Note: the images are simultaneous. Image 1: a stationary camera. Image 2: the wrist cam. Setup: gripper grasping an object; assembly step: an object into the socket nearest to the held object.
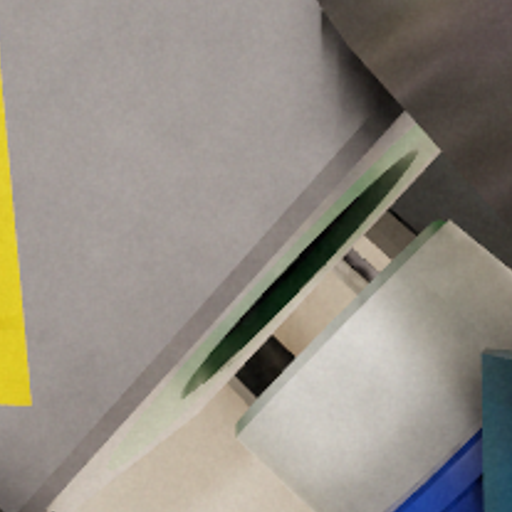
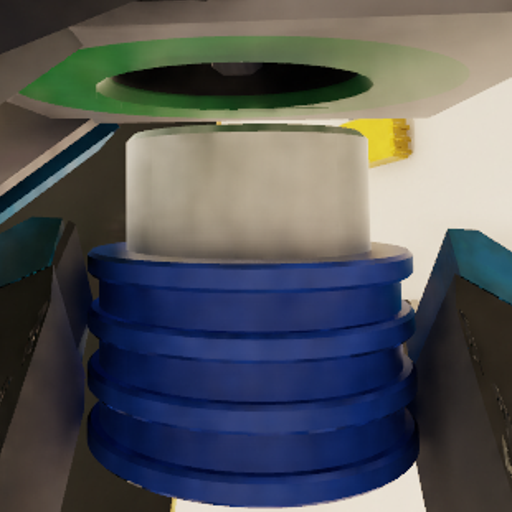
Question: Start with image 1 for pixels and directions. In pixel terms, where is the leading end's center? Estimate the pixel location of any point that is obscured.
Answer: [334, 324]

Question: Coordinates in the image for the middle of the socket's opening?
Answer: [297, 274]

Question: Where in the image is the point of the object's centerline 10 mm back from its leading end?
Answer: [410, 392]

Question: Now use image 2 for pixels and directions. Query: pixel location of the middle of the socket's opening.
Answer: [231, 89]

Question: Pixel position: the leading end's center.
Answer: [245, 135]

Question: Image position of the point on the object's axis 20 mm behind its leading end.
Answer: [247, 284]

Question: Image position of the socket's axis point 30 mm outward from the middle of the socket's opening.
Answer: [235, 317]

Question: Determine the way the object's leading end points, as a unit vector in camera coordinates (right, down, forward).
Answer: [-0.01, -1.00, 0.07]

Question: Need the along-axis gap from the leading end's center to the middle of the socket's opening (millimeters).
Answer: 6.1

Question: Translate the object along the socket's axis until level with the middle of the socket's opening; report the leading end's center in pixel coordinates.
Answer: [244, 91]

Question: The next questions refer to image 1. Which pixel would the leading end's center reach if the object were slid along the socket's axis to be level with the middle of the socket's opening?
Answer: [289, 284]

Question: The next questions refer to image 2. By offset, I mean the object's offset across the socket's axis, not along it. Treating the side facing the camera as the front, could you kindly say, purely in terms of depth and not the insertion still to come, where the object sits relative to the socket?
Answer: Behind it

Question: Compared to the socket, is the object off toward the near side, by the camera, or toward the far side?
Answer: Toward the far side, 1.8 mm.

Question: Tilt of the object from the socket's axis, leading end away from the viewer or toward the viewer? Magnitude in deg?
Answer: 0.3° toward

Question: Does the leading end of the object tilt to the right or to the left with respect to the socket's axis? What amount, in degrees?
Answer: 0.4° right

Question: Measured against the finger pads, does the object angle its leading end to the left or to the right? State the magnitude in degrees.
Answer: 0.9° left

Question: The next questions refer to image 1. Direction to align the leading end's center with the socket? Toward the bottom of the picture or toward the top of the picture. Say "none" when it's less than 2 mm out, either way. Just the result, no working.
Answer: none

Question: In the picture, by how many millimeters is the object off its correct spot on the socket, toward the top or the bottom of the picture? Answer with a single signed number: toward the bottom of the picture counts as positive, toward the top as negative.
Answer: +1.4 mm
